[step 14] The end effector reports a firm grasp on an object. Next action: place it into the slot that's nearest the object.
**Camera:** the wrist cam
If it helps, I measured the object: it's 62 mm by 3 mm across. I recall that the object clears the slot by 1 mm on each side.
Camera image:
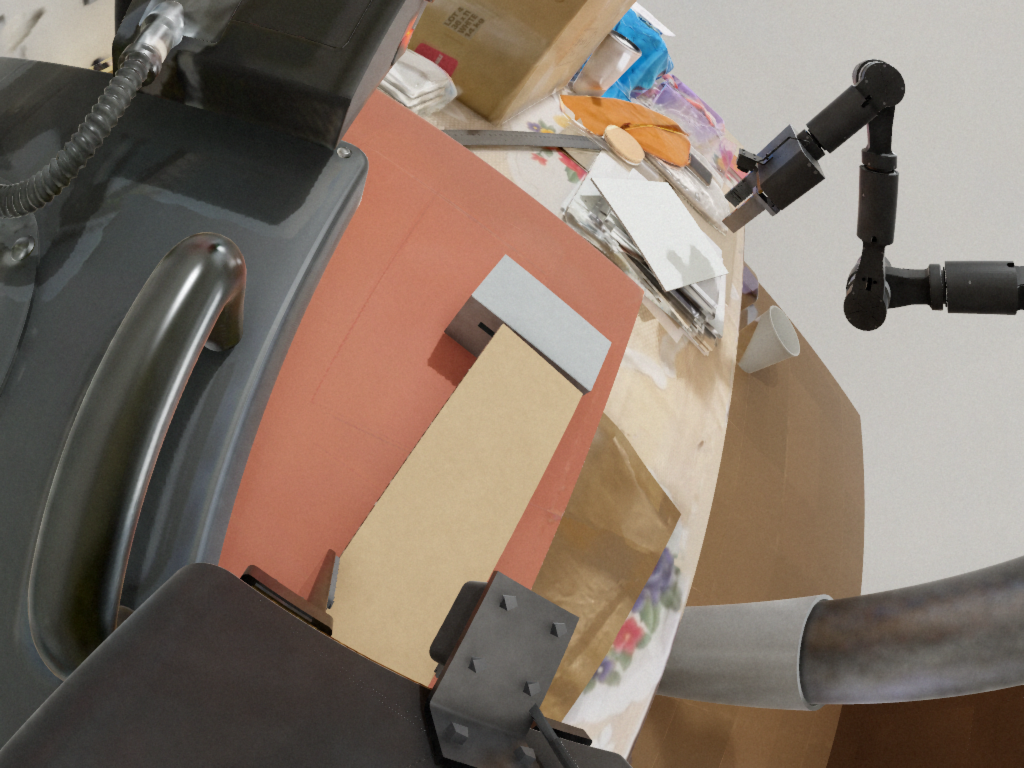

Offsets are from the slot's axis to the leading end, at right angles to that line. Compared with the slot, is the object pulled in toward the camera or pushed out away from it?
Pulled in
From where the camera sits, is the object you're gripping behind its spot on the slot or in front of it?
In front
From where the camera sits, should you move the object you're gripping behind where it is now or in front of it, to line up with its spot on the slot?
Behind
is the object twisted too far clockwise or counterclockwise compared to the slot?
clockwise
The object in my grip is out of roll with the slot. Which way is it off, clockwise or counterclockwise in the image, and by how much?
Clockwise, by 3.1°.
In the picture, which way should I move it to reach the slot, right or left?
left
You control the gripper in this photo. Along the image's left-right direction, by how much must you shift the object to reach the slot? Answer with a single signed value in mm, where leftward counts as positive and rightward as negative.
+13.1 mm
